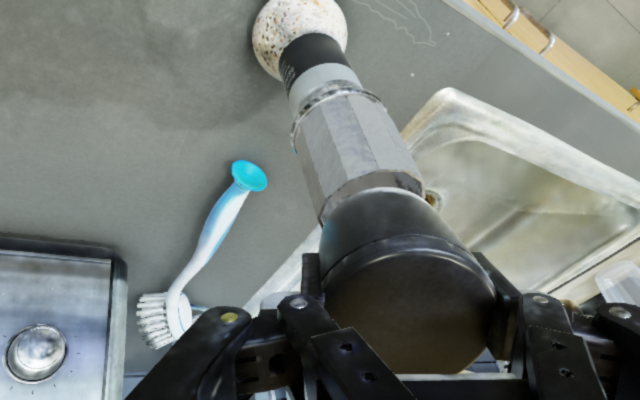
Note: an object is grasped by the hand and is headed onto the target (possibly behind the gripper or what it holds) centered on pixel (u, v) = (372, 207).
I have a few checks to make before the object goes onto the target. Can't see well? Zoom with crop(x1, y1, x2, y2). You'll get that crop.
crop(210, 60, 550, 400)
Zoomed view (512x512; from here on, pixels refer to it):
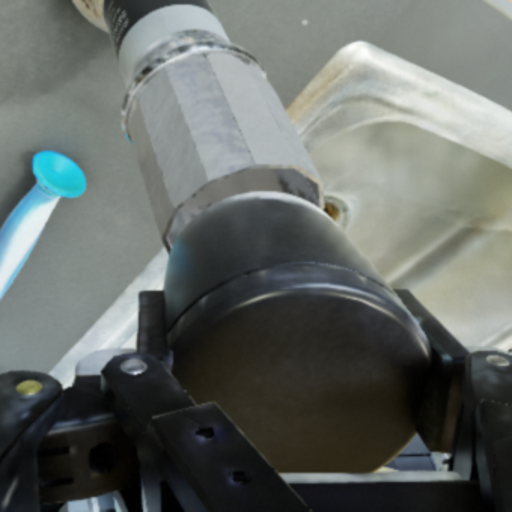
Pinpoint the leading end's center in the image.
(256, 271)
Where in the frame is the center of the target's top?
(244, 222)
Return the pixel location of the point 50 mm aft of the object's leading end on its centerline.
(291, 399)
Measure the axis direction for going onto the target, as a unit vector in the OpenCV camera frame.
[-0.25, -0.76, 0.60]
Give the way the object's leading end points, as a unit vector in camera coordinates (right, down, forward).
[-0.02, -0.45, 0.89]
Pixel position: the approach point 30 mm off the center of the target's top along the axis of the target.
(281, 310)
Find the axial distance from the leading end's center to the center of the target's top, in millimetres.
16 mm
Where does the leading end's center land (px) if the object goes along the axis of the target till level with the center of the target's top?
(238, 227)
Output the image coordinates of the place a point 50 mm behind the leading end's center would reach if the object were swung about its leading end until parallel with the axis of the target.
(328, 447)
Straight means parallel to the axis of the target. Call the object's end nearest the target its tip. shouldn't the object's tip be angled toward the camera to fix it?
yes
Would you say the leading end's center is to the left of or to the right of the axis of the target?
Left
